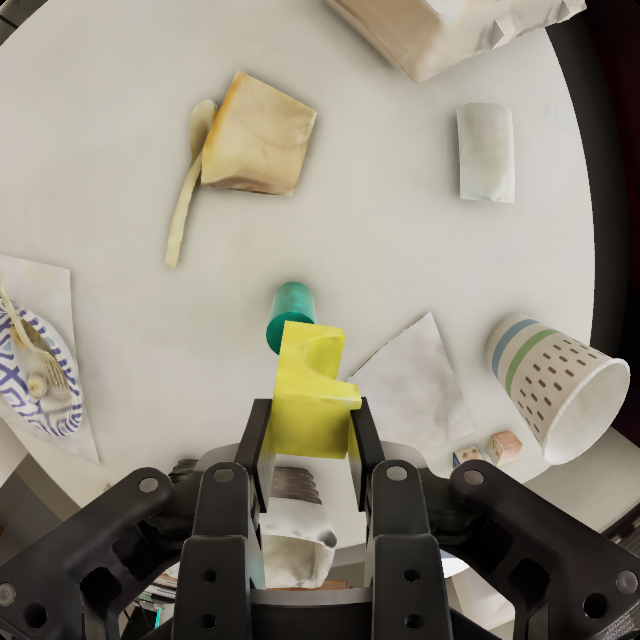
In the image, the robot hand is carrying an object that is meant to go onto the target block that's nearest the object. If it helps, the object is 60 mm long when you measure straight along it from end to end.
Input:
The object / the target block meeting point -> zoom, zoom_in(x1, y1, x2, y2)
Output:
zoom_in(190, 280, 400, 490)
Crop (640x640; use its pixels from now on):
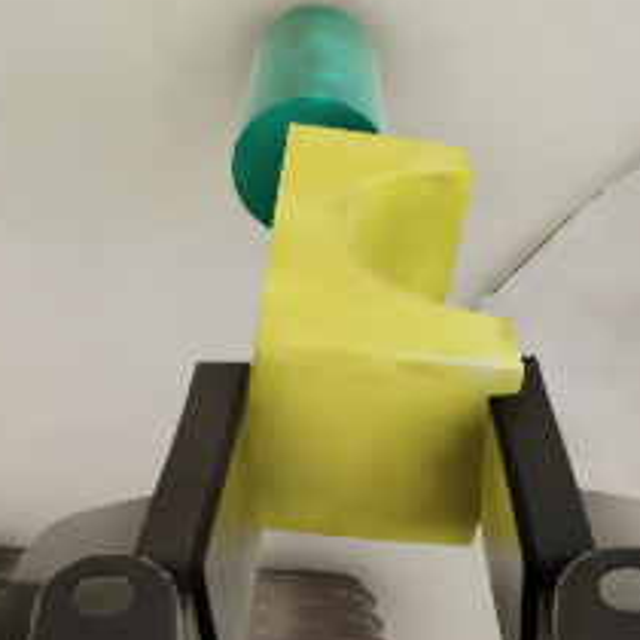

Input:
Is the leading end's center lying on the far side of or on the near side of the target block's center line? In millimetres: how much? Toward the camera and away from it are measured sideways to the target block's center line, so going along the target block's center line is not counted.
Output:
3 mm to the far side

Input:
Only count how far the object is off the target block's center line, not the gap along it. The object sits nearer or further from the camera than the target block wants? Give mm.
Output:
Further, 3 mm.

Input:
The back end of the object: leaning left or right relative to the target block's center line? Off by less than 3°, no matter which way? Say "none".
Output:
none

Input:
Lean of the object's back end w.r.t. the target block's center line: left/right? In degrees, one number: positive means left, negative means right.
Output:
1

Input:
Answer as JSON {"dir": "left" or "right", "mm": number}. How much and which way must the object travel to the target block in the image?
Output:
{"dir": "left", "mm": 9}

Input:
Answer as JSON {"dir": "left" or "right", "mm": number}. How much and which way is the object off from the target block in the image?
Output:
{"dir": "right", "mm": 9}

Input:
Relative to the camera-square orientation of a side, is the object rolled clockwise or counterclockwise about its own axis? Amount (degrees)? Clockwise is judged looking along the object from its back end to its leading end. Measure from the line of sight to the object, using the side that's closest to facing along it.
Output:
10° clockwise

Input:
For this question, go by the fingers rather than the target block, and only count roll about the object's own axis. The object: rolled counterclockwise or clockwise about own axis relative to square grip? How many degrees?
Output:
10° clockwise

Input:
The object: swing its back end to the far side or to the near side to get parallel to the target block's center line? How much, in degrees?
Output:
0°

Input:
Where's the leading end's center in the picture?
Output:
(365, 212)

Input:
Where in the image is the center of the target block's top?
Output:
(310, 172)

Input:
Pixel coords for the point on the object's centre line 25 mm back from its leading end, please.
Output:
(367, 292)

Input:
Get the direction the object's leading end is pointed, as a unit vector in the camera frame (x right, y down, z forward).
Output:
[-0.04, -0.38, 0.92]

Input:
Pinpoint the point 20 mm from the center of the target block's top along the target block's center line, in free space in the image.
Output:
(307, 227)

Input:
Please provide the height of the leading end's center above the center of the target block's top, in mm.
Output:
9

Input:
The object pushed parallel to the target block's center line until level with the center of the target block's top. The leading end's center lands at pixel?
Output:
(364, 187)

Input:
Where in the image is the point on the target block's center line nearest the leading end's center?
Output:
(309, 196)

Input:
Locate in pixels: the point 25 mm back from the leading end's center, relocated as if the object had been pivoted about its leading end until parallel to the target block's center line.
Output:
(371, 292)
